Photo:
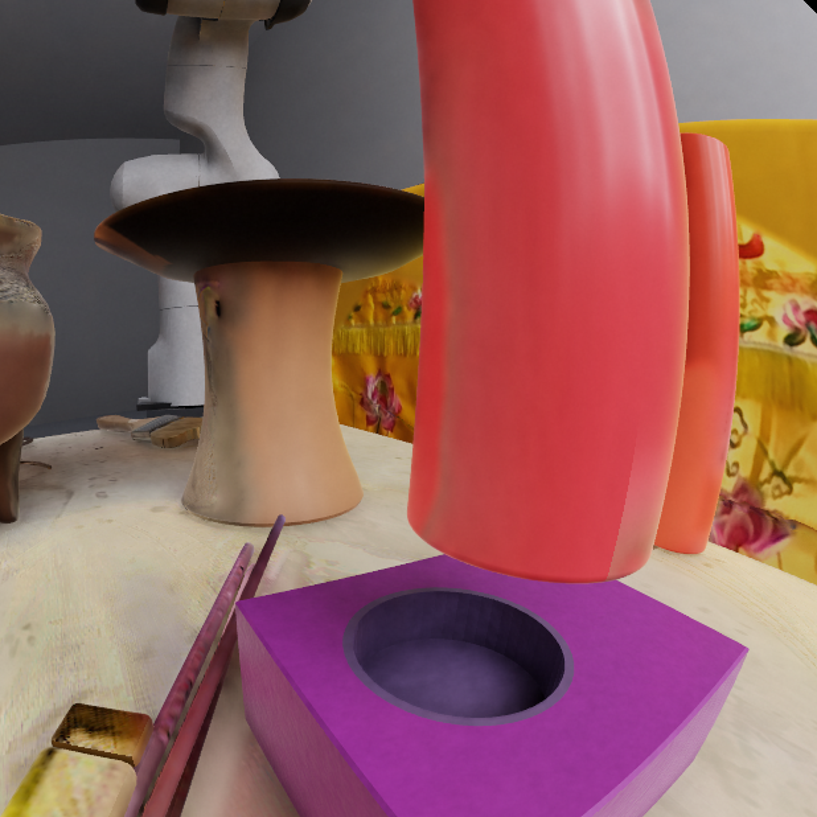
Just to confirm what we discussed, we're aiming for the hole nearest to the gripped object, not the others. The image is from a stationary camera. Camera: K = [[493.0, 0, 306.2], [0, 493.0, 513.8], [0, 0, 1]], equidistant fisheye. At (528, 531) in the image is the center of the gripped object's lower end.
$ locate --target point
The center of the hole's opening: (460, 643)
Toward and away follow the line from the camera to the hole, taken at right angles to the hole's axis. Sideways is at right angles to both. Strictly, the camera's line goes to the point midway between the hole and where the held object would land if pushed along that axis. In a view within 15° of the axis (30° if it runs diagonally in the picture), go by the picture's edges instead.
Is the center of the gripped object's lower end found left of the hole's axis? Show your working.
Lower end at (528, 531), hole at (460, 643)
Gap along the axis ≈ 24.0 mm
Pushed straight in, it lands at (501, 665)
Its miss has a component of 45.0 px right
Scale that way ≈ 5.7 px/mm
Offset = 45.0 / 5.7 = 7.9 mm
Answer: no

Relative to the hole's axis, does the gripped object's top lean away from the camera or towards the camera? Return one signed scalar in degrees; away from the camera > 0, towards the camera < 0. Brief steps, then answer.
If it were straight, the gripped object would be seen about 70° from end-on
It's seen about 72° from end-on
Its top leans 72 - 70 = 2° away from the camera, so its lower end points towards the camera
Answer: 2

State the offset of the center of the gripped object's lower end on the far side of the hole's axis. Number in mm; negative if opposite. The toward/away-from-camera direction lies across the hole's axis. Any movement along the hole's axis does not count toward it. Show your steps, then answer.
Lower end at (528, 531), hole at (460, 643)
Gap along the axis ≈ 24.0 mm
Pushed straight in, it lands at (501, 665)
Its miss has a component of 14.2 px towards the camera
Scale that way ≈ 3.27 px/mm
Offset = 14.2 / 3.27 = 4.3 mm
Answer: -4.3
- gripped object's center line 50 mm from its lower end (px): (546, 183)
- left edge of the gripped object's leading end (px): (407, 513)
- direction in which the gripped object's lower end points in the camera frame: [-0.01, 0.95, 0.32]
